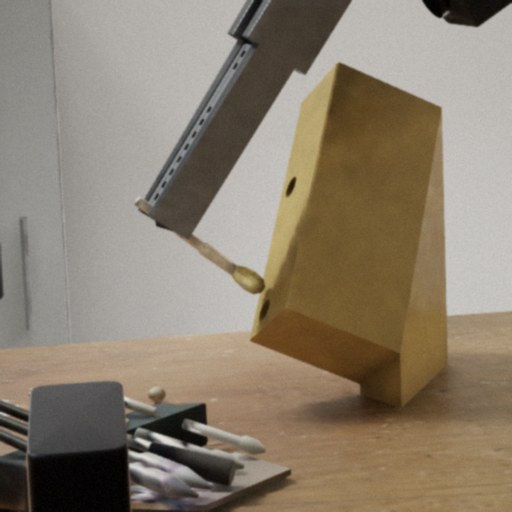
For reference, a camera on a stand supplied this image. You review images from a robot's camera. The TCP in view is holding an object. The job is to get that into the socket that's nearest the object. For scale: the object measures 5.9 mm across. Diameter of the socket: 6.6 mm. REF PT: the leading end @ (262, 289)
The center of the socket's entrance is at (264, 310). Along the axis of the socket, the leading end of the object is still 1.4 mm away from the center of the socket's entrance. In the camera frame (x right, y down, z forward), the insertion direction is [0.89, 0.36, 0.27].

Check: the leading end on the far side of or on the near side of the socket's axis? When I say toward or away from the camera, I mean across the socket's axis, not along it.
far side

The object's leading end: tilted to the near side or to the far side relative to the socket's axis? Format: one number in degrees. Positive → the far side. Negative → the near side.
6

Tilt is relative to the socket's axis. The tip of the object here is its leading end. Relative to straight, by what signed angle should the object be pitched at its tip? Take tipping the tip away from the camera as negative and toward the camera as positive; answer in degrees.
+6°

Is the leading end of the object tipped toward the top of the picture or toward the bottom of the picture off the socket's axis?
down

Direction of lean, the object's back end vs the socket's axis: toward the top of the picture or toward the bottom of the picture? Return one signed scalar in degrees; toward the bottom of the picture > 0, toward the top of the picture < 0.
-13

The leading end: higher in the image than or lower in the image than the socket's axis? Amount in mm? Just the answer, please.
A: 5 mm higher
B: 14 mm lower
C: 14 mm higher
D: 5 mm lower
A

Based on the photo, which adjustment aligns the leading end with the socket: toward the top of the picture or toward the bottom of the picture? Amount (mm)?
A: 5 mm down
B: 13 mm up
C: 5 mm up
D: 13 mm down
A

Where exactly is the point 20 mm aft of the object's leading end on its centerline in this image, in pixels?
(208, 250)

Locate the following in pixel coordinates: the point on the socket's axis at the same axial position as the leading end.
(259, 308)

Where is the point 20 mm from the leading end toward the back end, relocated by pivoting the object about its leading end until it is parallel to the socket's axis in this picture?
(198, 264)

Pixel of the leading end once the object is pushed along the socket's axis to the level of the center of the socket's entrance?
(266, 291)

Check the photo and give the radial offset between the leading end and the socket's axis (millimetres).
7
